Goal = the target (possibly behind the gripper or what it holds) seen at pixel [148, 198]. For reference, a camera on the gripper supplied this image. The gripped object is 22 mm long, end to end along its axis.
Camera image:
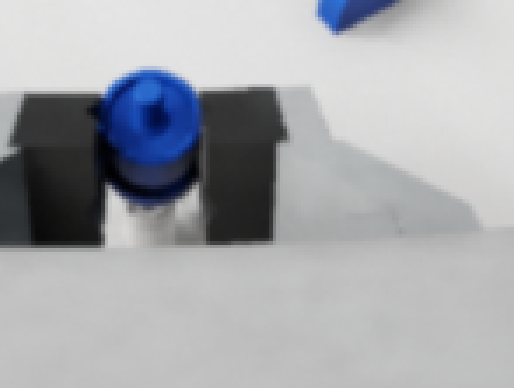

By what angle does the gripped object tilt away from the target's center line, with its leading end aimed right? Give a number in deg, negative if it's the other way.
+1
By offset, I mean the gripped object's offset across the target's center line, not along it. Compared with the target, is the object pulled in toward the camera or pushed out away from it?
Pulled in
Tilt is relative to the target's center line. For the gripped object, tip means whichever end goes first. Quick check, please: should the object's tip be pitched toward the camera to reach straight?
Yes
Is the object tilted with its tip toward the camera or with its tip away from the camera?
It's tilted 9° with its tip away from the camera.
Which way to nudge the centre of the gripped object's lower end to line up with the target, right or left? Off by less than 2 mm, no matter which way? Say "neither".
neither
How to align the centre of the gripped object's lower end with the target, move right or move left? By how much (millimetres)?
Left, 0.7 mm
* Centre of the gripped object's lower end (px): [152, 159]
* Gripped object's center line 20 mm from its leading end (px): [149, 96]
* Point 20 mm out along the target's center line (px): [147, 128]
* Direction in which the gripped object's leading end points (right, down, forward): [-0.03, 0.53, 0.85]
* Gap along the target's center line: 15.7 mm
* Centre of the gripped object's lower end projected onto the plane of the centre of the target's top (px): [153, 211]
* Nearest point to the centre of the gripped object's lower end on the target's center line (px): [147, 145]
